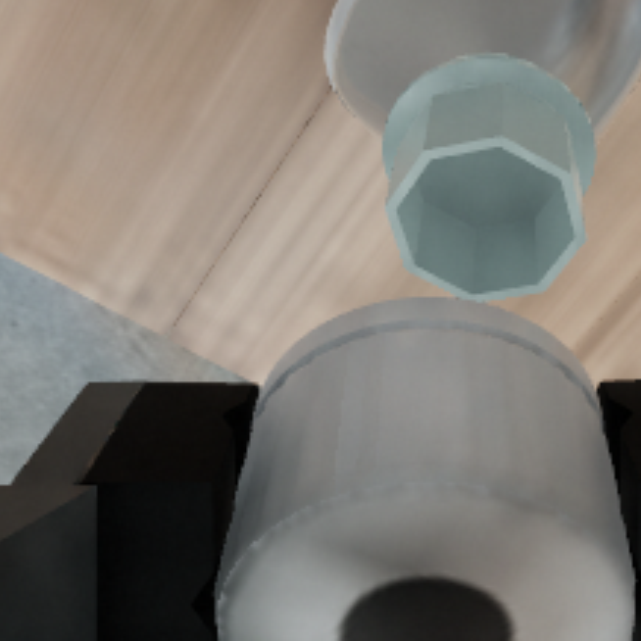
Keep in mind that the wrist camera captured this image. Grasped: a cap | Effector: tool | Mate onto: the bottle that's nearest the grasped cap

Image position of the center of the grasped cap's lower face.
(428, 429)
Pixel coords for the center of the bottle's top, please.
(485, 224)
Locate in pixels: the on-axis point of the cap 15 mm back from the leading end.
(426, 602)
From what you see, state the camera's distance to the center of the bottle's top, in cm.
12.1 cm
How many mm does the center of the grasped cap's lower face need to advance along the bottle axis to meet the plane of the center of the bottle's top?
34.4 mm
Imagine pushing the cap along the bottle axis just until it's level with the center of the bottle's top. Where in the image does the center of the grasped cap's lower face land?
(451, 198)
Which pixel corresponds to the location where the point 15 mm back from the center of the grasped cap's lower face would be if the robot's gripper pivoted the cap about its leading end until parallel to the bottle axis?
(411, 599)
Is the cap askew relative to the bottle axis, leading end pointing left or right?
Left
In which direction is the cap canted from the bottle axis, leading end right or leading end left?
Left
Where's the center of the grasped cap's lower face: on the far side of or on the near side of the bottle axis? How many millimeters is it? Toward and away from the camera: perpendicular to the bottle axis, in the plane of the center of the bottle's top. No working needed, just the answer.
Near side, 3.5 mm
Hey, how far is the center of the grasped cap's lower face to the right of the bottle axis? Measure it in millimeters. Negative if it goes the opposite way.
-4.6
